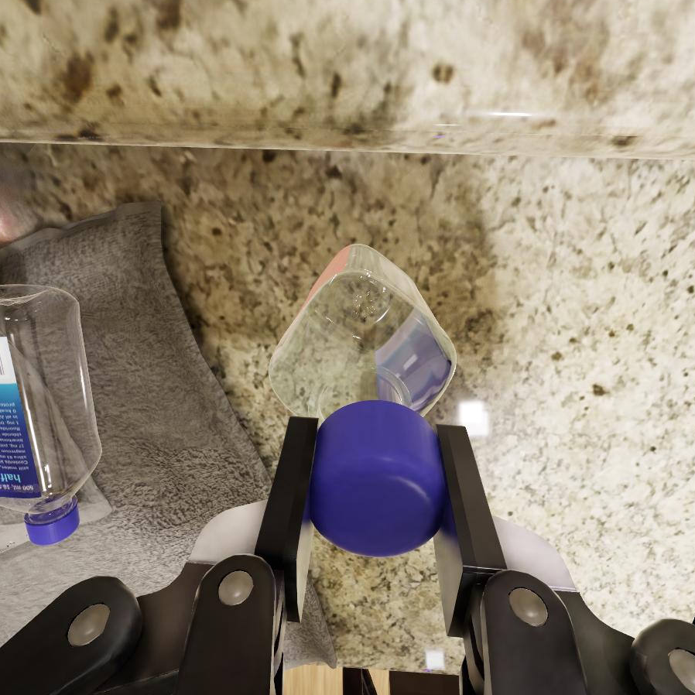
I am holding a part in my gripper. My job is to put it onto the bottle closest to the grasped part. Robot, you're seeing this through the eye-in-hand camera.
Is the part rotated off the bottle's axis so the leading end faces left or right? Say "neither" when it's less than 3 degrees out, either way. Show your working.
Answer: Leading end at (375, 451)
20 mm back along its center line: (375, 517)
If it were straight, that would be at (378, 508)
The difference has a component of 2.4 px left
At about 4.88 px/mm, that's 2.4 / 4.88 = 0.5 mm
Its rear end leans asin(0.5 / 20) = 1° that way, so its leading end points right
=> neither
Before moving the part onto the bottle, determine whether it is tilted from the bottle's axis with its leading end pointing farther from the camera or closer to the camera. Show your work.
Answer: Leading end at (375, 451)
20 mm back along its center line: (375, 517)
If it were straight, that would be at (378, 508)
The difference has a component of 8.9 px farther from the camera
At about 3.94 px/mm, that's 8.9 / 3.94 = 2.3 mm
Its rear end leans asin(2.3 / 20) = 7° that way, so its leading end points closer to the camera
=> closer
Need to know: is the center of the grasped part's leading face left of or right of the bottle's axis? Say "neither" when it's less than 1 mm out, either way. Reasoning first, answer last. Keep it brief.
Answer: Leading end at (375, 451), bottle at (359, 437)
Gap along the axis ≈ 7.3 mm
Pushed straight on, it lands at (374, 435)
Its miss has a component of 15.1 px right
Scale that way ≈ 3.71 px/mm
Offset = 15.1 / 3.71 = 4.1 mm
=> right
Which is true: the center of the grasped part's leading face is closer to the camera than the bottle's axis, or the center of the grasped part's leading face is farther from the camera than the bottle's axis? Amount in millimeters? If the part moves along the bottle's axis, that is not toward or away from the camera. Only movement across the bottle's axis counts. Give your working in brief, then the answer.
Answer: Leading end at (375, 451), bottle at (359, 437)
Gap along the axis ≈ 7.3 mm
Pushed straight on, it lands at (374, 435)
Its miss has a component of 1.8 px closer to the camera
Scale that way ≈ 3.23 px/mm
Offset = 1.8 / 3.23 = 0.6 mm
=> closer, 0.6 mm
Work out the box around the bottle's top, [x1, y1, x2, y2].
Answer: [312, 394, 407, 476]
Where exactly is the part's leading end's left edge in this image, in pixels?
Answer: (314, 450)
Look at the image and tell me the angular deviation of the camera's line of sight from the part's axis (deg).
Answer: 41 degrees
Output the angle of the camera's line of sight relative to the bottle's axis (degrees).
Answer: 32 degrees
